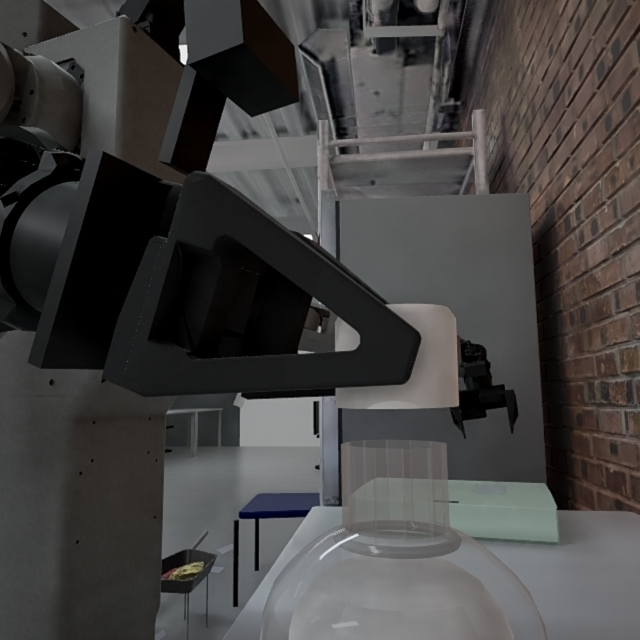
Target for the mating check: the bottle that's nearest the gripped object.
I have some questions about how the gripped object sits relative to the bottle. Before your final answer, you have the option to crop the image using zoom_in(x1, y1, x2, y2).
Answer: zoom_in(270, 340, 490, 560)
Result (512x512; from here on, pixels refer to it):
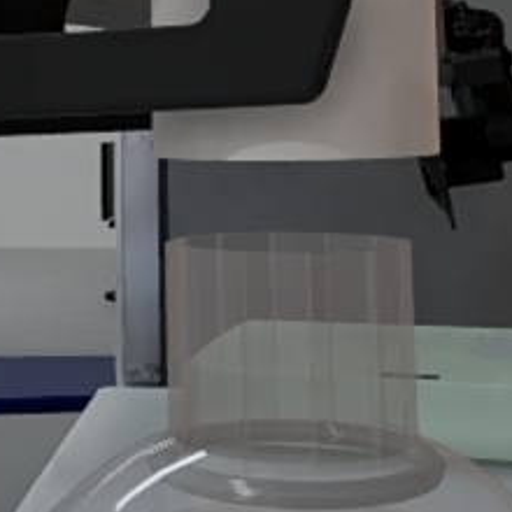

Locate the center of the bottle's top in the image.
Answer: (287, 241)

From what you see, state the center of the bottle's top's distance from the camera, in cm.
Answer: 17.4 cm

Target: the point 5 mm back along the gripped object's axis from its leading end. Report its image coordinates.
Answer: (291, 115)

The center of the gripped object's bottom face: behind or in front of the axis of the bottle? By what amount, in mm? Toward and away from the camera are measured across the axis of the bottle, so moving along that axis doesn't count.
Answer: Unclear from this view: somewhere between 11.0 mm in front and 4.0 mm behind. I'd look again from closer, or from another side.

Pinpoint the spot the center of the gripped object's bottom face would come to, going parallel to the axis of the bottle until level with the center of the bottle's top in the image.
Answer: (295, 243)

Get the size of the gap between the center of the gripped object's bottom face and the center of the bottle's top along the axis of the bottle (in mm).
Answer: 11.5 mm

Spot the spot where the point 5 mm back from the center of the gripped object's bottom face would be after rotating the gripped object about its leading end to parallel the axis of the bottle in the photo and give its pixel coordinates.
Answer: (291, 115)

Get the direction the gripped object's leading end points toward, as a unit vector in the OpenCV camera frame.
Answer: [0.02, 0.99, -0.12]

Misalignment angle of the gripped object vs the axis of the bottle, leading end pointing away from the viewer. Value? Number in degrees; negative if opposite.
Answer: 1

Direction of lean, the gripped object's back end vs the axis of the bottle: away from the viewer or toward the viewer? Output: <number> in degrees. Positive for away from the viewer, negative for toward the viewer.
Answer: -1
